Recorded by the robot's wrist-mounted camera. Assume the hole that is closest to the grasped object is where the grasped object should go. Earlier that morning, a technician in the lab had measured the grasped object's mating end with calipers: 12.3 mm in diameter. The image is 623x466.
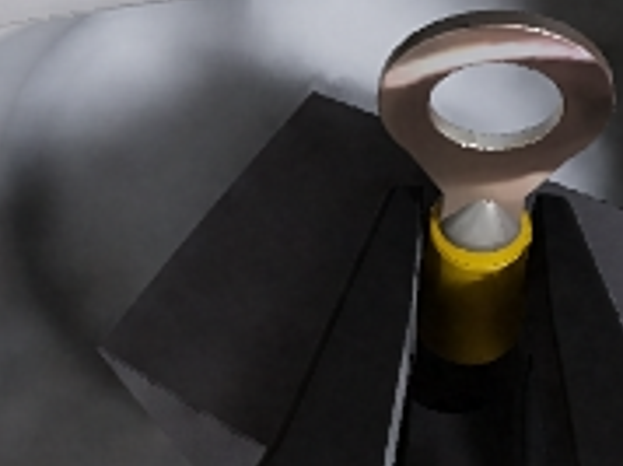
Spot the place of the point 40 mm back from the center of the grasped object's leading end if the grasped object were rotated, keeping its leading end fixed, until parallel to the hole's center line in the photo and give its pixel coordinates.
(456, 26)

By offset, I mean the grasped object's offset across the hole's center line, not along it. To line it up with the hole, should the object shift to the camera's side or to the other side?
the camera's side

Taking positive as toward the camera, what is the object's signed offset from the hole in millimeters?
-1.3 mm

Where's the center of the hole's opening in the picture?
(455, 353)

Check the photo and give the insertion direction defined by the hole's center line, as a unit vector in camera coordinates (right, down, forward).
[0.00, 0.59, 0.81]

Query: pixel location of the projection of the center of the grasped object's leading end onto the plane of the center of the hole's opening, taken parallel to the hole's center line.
(469, 342)

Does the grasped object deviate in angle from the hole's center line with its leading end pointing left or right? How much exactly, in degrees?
left, 4°

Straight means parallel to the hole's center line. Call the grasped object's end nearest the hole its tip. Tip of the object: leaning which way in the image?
Left

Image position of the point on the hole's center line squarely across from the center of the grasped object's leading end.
(453, 325)

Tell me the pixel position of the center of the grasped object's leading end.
(468, 313)

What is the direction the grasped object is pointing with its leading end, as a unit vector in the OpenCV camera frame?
[-0.08, 0.50, 0.86]

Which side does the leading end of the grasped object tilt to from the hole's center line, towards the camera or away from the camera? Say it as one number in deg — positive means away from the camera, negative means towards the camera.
+6

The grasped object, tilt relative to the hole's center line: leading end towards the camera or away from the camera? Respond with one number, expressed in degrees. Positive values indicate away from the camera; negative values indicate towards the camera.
+6

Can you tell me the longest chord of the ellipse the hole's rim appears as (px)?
132 px

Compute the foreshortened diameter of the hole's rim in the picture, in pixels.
115 px

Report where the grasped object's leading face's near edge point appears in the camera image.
(471, 366)
